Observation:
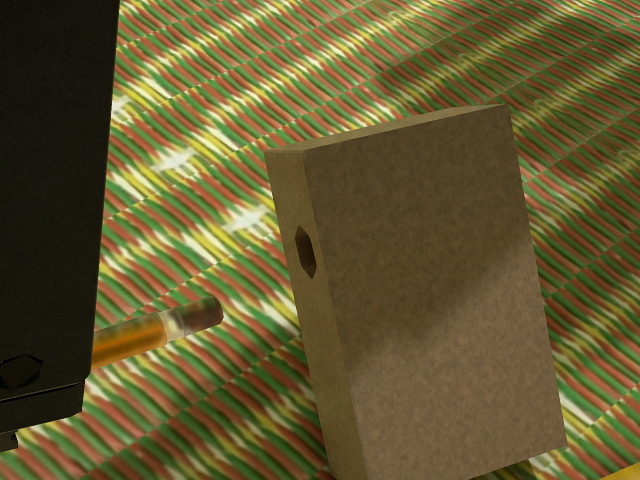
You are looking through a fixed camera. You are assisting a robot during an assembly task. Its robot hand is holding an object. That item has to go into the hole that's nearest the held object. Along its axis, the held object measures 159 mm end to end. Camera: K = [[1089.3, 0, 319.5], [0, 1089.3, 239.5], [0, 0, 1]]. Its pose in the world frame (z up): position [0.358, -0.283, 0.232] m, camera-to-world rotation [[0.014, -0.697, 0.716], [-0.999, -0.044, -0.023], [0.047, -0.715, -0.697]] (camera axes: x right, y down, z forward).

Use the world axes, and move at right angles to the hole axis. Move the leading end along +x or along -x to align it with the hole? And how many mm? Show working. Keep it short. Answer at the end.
Move down in the image ≈ -7.6 mm, along [-0.69, -0.30, -0.66]
Move farther from the camera ≈ -0.4 mm, along [0.61, 0.26, -0.75]
x: -7.6 × -0.69 + -0.4 × 0.61 = 5.0 mm
Answer: +x, 5.0 mm
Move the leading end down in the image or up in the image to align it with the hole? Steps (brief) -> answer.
Leading end at [219, 308], hole at [305, 252]
Gap along the axis ≈ 23.3 mm
Pushed straight in, it lands at [313, 283]
Its miss has a component of 32.1 px down in the image
Scale that way ≈ 4.24 px/mm
Offset = 32.1 / 4.24 = 7.6 mm
Answer: up
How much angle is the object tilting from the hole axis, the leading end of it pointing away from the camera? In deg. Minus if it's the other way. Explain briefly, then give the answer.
If it were straight, the object would be seen about 78° from end-on
It's seen about 77° from end-on
Its tail end leans 78 - 77 = 1° closer to the camera, so its leading end points farther from the camera
Answer: 1
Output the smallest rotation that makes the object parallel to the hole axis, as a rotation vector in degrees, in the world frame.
[1, 0, -3]
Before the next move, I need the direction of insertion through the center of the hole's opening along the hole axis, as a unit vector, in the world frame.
[0.40, -0.92, 0.00]
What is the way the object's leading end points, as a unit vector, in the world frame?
[0.45, -0.89, 0.02]
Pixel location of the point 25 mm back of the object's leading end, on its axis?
[114, 343]
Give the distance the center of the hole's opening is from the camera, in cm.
25.7 cm
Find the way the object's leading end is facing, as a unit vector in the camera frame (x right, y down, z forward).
[0.90, -0.29, 0.33]
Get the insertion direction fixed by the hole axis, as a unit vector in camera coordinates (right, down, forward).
[0.92, -0.24, 0.31]
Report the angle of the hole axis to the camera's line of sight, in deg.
73°
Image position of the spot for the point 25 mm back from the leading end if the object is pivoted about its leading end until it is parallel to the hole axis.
[112, 337]
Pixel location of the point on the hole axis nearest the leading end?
[211, 276]
